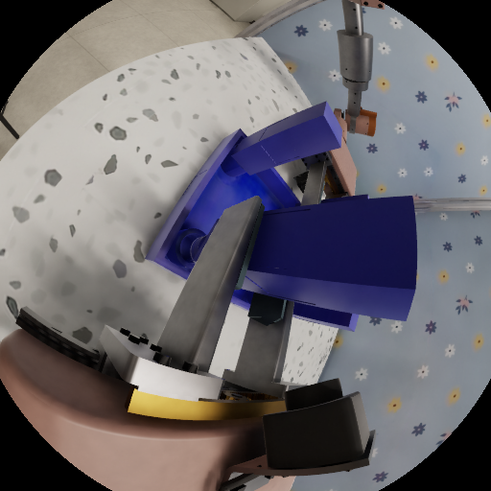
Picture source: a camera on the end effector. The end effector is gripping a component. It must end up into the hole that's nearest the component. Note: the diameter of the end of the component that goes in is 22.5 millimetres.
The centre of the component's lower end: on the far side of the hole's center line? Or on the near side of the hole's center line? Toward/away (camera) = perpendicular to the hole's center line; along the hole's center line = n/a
near side
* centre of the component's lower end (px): (202, 251)
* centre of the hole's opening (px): (194, 248)
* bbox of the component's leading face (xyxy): [189, 236, 214, 265]
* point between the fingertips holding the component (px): (264, 231)
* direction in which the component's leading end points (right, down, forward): [-0.67, -0.01, 0.74]
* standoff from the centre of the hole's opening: 18.2 mm
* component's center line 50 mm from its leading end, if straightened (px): (250, 253)
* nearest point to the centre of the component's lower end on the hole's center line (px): (205, 248)
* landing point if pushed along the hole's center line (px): (191, 250)
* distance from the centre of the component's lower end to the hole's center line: 3.2 mm
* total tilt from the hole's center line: 0.8°
